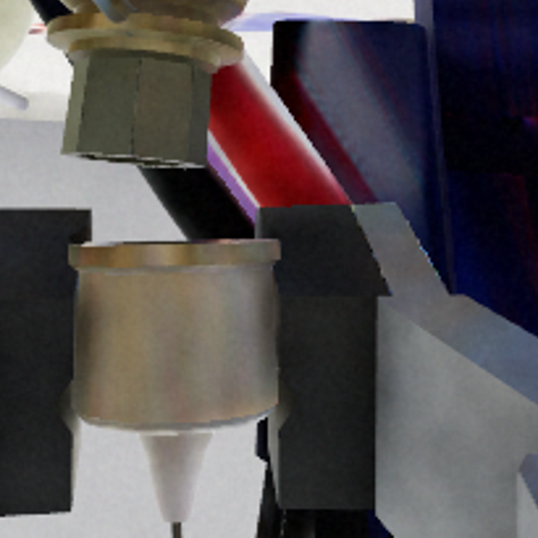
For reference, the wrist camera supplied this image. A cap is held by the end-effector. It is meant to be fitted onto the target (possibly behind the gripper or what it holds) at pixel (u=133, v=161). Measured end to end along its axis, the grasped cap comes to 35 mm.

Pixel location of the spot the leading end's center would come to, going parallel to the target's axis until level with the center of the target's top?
(179,166)
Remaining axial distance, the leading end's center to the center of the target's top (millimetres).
6.4 mm
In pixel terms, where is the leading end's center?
(174,242)
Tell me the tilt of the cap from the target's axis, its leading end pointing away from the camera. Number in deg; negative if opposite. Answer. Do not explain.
1
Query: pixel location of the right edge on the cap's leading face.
(278,240)
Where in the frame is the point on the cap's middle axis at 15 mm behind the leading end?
(175,450)
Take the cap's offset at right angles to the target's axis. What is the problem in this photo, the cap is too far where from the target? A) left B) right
B
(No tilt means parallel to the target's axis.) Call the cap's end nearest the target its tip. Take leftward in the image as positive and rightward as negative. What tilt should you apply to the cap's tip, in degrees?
-5°
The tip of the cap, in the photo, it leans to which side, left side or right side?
left
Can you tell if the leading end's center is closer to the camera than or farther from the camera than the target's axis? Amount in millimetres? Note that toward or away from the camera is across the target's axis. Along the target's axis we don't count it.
Unclear from this view: probably between 3.0 mm closer and 13.0 mm farther. A closer look or another angle would help.
